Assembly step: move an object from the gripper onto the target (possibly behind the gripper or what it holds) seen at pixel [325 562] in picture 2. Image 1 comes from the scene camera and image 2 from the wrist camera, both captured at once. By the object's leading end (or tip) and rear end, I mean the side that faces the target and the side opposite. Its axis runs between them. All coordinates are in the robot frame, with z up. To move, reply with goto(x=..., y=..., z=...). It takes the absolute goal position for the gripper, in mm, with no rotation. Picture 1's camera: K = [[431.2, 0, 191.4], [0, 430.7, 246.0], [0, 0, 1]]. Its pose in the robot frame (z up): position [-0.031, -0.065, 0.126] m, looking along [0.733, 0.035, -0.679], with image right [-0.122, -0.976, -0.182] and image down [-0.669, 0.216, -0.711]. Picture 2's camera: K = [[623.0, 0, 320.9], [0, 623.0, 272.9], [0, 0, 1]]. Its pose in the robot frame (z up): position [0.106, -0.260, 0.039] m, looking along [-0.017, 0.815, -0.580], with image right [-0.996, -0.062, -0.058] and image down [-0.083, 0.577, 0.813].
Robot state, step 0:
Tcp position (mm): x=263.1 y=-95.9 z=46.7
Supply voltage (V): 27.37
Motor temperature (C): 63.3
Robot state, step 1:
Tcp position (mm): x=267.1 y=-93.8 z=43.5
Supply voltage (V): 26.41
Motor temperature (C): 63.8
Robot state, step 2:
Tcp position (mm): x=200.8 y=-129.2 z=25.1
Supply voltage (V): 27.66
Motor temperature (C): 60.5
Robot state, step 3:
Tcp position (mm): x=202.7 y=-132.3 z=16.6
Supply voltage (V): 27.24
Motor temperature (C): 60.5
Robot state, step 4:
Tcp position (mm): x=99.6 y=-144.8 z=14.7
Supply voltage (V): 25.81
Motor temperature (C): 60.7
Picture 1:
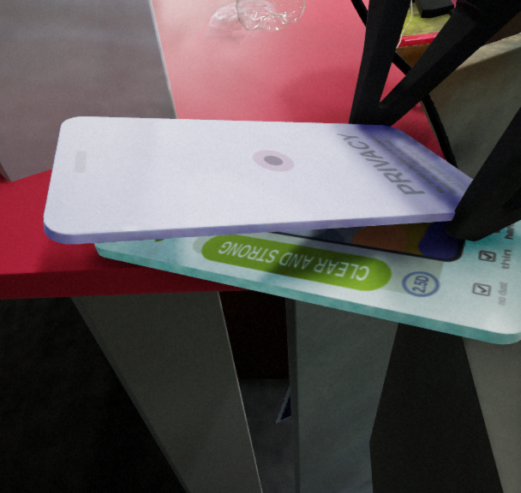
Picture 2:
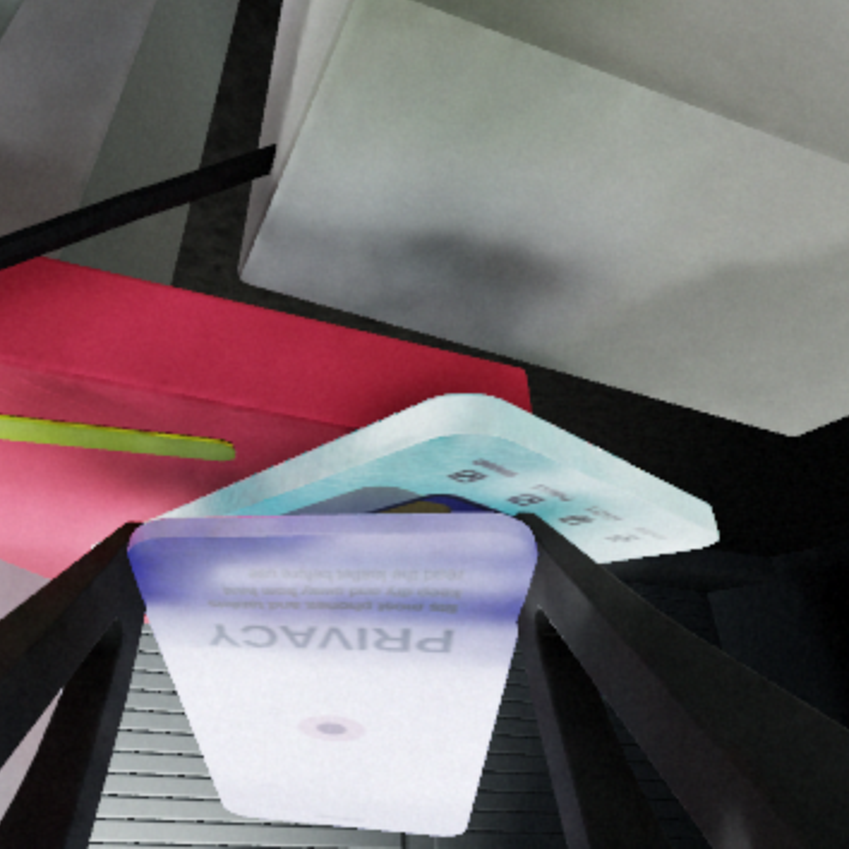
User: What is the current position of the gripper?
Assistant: x=99.6 y=-144.8 z=14.7
